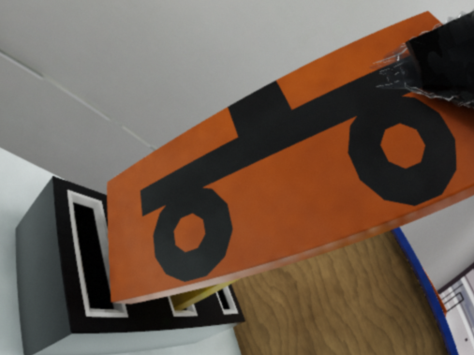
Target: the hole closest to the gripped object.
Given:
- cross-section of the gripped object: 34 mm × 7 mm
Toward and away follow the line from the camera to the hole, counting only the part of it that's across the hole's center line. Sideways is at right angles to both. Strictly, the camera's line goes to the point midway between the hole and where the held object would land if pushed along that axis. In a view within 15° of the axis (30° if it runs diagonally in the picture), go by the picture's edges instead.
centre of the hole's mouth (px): x=94, y=249
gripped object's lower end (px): x=117, y=240
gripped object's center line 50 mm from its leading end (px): x=303, y=157
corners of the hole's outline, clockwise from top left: x=72, y=195, x=98, y=203, x=121, y=311, x=90, y=309
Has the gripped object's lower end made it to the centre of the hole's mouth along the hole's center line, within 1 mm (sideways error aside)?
no
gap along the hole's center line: 10 mm
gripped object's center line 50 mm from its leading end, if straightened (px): x=275, y=111
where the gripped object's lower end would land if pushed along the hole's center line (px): x=97, y=257
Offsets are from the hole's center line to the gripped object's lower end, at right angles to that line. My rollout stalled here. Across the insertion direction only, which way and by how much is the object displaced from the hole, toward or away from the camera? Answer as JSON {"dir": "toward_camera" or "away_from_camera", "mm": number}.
{"dir": "toward_camera", "mm": 1}
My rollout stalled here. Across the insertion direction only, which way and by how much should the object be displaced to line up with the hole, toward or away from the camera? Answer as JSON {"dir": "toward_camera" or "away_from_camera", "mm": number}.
{"dir": "away_from_camera", "mm": 1}
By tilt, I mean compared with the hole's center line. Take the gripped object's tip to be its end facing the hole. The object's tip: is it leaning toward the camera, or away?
away
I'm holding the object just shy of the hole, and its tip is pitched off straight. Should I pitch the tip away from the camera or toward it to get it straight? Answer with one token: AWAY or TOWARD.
TOWARD
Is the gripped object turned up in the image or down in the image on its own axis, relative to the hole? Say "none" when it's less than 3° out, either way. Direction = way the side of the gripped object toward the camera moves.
none
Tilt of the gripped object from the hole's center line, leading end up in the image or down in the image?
up
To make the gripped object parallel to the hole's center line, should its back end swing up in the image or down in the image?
up
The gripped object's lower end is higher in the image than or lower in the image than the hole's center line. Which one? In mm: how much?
lower, 2 mm
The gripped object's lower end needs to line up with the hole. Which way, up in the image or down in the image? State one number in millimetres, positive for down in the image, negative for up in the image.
-2
